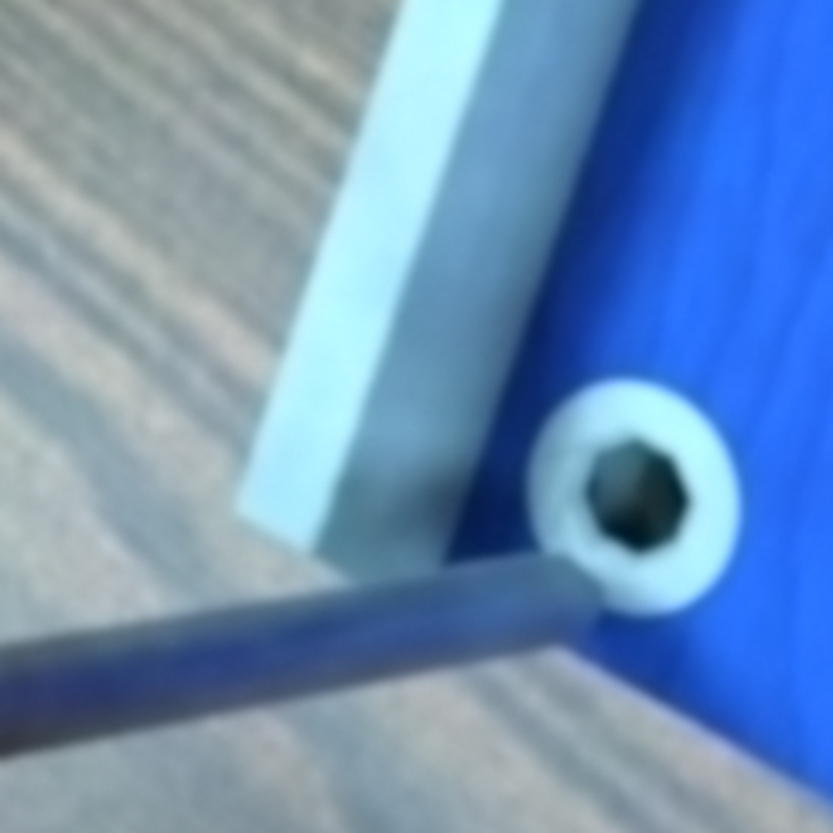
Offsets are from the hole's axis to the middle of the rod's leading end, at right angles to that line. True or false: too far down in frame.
True
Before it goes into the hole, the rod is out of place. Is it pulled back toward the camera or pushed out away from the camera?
Pushed out
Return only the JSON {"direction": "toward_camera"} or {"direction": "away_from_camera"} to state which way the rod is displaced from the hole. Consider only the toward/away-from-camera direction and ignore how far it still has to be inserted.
{"direction": "away_from_camera"}
